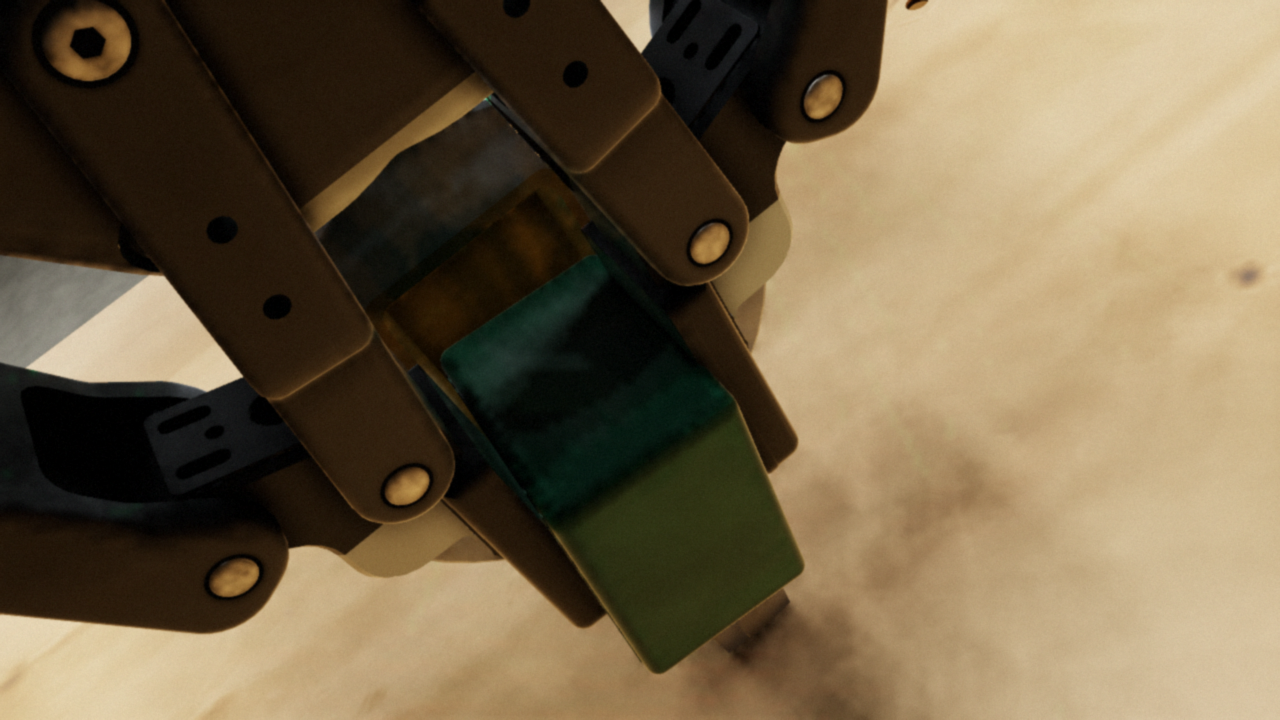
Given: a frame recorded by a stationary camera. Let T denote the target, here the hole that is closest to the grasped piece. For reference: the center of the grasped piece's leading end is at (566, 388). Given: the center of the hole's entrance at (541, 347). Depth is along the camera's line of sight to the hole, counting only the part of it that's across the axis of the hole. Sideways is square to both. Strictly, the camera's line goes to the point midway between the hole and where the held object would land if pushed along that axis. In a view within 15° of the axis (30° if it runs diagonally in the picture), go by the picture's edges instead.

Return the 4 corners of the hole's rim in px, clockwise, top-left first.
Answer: (375, 316), (549, 179), (681, 373), (534, 493)

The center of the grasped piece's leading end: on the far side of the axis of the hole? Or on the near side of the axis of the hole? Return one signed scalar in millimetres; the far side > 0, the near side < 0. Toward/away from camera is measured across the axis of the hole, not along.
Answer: +6

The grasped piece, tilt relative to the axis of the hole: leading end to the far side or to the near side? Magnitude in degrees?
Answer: Near side, 5°

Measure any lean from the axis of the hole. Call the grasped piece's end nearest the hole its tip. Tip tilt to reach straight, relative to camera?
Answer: 5° away from the camera.

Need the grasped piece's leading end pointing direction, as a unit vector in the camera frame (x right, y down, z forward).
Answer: [-0.48, -0.54, 0.69]

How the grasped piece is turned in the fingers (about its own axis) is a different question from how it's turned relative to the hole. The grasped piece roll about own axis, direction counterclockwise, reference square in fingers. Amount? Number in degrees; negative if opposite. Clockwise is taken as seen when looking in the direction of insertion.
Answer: -6

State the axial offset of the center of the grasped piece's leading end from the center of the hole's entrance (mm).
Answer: 3 mm

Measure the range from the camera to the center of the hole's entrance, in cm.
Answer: 17.7 cm

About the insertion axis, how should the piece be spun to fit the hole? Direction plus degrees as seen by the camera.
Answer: CCW 6°

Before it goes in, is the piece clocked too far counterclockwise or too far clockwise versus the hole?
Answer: clockwise

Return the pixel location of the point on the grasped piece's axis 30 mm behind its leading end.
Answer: (670, 521)

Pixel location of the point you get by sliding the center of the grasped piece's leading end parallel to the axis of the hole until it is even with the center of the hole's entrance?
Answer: (557, 377)
